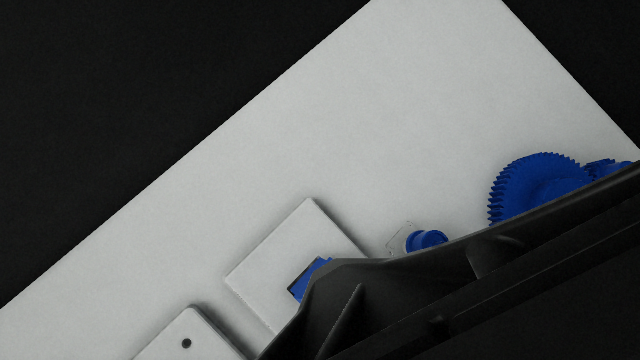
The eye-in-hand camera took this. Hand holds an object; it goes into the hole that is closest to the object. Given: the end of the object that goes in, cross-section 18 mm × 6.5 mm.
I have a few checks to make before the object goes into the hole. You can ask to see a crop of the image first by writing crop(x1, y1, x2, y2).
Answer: crop(240, 230, 340, 330)
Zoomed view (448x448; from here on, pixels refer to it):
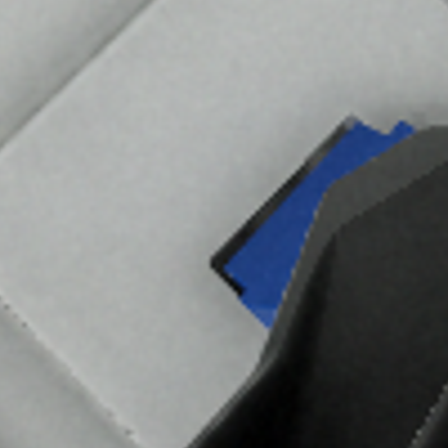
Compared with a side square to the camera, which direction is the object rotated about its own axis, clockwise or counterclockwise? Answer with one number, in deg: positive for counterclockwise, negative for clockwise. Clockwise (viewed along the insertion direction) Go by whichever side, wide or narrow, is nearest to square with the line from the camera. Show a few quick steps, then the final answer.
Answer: Across its leading end, its midline runs from [246, 290] to [379, 143]
Square to the camera, that would run from [259, 301] to [367, 132]
So it's rolled about 11° clockwise
=> -11
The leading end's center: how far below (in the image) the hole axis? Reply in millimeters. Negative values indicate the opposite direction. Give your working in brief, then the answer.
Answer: Leading end at [314, 216], hole at [308, 215]
Gap along the axis ≈ 4.2 mm
Pushed straight in, it lands at [305, 213]
Its miss has a component of 2.0 px up in the image
Scale that way ≈ 10.88 px/mm
Offset = 2.0 / 10.88 = 0.2 mm
=> -0.2
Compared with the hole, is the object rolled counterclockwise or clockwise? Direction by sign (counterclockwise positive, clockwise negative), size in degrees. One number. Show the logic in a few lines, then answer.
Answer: Across its leading end, its midline runs from [246, 290] to [379, 143]
Matched to the hole, that would run from [245, 289] to [381, 145]
So it's rolled about 1° counterclockwise
=> 1
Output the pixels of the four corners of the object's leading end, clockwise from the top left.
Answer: [358, 120], [401, 166], [269, 313], [223, 267]
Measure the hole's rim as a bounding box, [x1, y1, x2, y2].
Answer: [206, 111, 407, 321]
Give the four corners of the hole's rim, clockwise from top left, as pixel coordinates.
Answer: [353, 111], [407, 168], [263, 321], [206, 263]
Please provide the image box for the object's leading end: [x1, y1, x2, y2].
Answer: [223, 120, 401, 313]
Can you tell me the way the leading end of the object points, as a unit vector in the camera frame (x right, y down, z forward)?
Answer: [-0.39, -0.03, 0.92]
